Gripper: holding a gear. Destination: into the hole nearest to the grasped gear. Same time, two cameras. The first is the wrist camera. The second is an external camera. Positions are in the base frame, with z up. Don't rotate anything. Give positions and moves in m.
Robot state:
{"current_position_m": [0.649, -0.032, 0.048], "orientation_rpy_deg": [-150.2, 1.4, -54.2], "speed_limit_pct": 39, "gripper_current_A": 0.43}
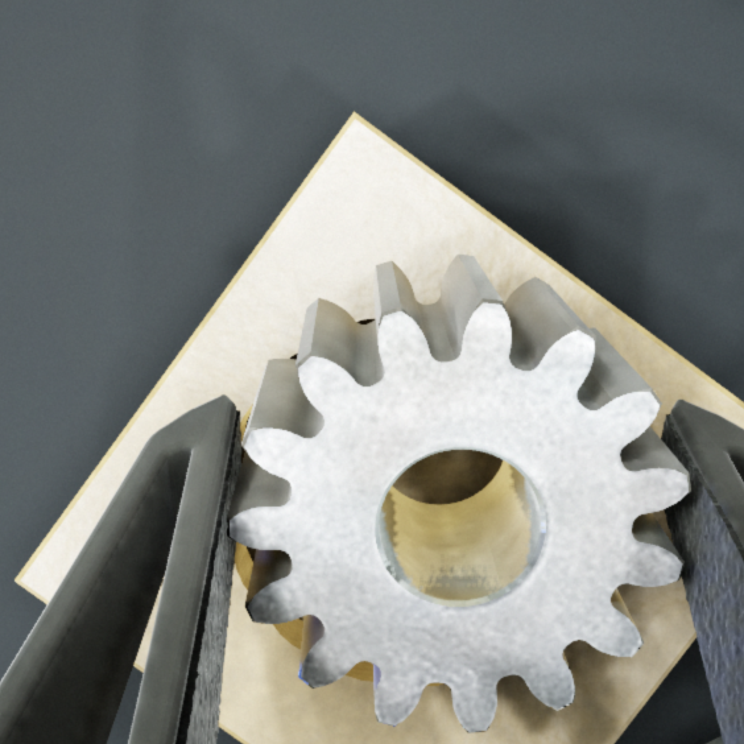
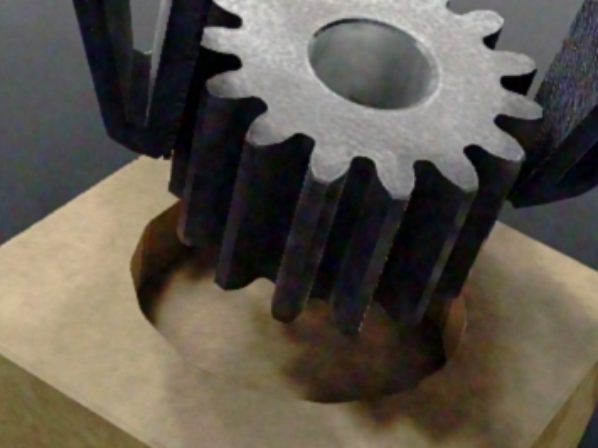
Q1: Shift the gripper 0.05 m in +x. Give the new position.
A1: [0.699, -0.032, 0.048]
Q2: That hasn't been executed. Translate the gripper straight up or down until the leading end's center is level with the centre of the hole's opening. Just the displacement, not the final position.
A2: [0.000, 0.000, -0.006]
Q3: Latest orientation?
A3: [-150.2, 1.4, -54.2]
